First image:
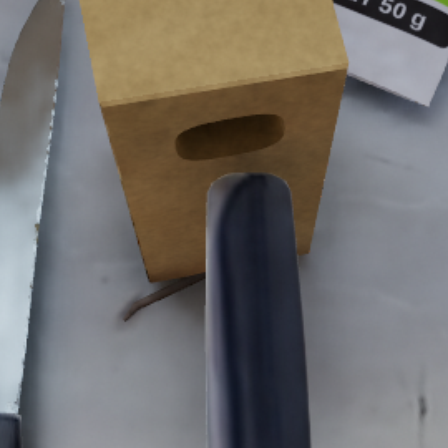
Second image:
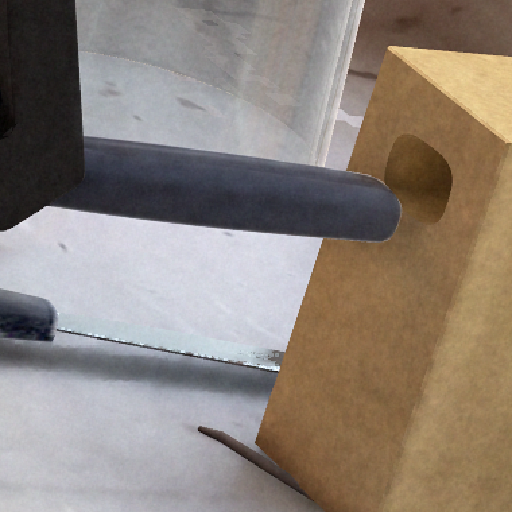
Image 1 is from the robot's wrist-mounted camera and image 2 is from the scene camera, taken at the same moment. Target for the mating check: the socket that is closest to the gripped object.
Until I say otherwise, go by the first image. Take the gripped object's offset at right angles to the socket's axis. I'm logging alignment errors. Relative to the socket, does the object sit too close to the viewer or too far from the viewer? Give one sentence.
It sits too far from the viewer.
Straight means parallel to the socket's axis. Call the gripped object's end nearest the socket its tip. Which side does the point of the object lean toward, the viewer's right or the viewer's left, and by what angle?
The viewer's right, 10°
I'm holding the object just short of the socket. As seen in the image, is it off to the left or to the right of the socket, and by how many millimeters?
To the right, 1.3 mm
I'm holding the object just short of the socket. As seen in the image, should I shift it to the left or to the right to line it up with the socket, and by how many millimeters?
To the left, 1.3 mm
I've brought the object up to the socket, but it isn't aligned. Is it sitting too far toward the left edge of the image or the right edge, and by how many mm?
The right edge, 1.3 mm
